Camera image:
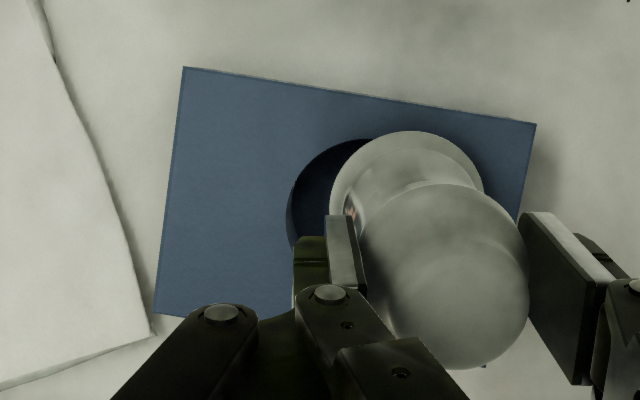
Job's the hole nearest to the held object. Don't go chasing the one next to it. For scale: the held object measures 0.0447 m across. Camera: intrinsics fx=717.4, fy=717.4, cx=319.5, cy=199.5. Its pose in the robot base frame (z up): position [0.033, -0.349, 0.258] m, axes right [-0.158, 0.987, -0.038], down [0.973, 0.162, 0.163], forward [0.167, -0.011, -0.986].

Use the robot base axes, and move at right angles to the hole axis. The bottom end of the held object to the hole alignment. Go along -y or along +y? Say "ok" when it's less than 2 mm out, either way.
-y
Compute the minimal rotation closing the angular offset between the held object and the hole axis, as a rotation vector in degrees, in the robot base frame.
[6, -7, 0]
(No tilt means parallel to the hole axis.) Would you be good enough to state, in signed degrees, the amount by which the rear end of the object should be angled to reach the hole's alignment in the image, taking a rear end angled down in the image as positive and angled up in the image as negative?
-8°
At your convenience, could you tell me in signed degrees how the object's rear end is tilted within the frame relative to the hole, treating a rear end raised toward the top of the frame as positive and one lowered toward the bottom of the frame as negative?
-8°
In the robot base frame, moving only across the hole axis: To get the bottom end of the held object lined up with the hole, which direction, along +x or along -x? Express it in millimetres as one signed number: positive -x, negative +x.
-7.5
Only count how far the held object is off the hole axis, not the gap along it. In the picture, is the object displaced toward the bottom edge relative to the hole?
No
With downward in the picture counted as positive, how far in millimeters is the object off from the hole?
-5.8 mm
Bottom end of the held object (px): [406, 206]
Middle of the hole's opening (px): [367, 220]
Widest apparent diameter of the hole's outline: 164 px
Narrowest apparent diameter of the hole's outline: 160 px
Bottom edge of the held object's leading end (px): [403, 277]
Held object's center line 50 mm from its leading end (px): [441, 273]
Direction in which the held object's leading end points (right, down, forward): [-0.04, -0.29, 0.96]
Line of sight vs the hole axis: 11°
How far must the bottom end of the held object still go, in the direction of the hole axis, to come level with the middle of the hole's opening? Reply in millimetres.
Unclear when looking along the axis: probably 0 to 15 mm. A side view would settle it.
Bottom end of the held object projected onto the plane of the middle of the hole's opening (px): [404, 201]
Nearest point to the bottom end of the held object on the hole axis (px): [368, 225]
